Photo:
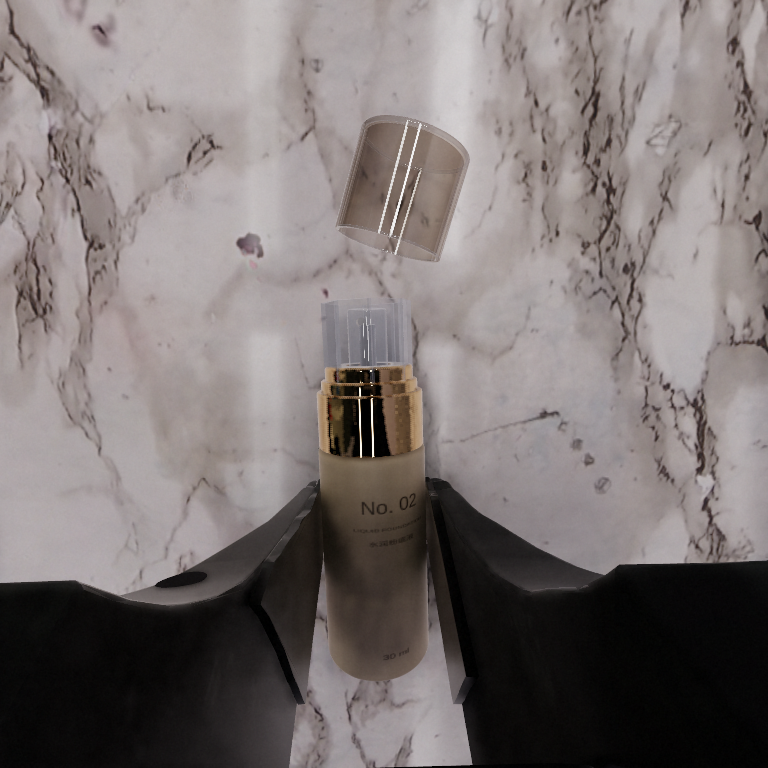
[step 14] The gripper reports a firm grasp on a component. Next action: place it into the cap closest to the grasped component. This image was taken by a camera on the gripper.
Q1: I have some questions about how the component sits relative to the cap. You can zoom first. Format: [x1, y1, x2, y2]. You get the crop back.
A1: [160, 120, 580, 540]
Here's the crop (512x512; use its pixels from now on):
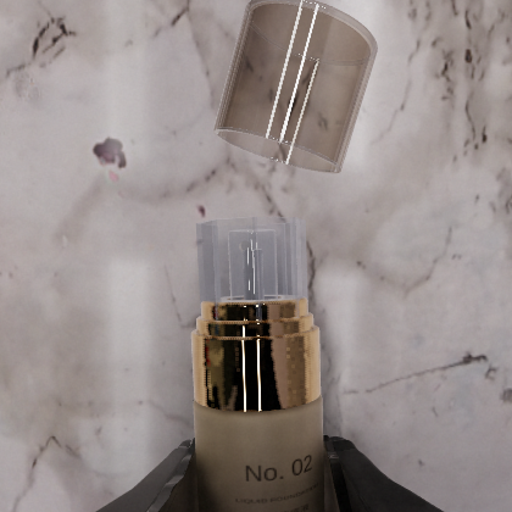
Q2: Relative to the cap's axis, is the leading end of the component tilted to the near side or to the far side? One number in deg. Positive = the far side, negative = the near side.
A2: 4
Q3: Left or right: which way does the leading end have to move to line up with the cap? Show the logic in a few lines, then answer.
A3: Leading end at (251, 221), cap at (277, 152)
Gap along the axis ≈ 18.0 mm
Pushed straight in, it lands at (271, 151)
Its miss has a component of 6.4 px left
Scale that way ≈ 4.01 px/mm
Offset = 6.4 / 4.01 = 1.6 mm
=> right
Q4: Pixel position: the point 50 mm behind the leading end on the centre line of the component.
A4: (258, 411)
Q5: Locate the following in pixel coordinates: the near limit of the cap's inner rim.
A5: (280, 142)
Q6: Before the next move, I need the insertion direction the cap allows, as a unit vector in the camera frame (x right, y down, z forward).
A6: [0.28, -0.94, -0.17]
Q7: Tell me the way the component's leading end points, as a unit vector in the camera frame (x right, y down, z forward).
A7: [-0.03, -0.99, -0.11]
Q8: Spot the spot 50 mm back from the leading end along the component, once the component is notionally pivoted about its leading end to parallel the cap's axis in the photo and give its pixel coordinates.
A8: (201, 400)
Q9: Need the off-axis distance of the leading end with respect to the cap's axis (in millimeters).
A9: 1.6 mm
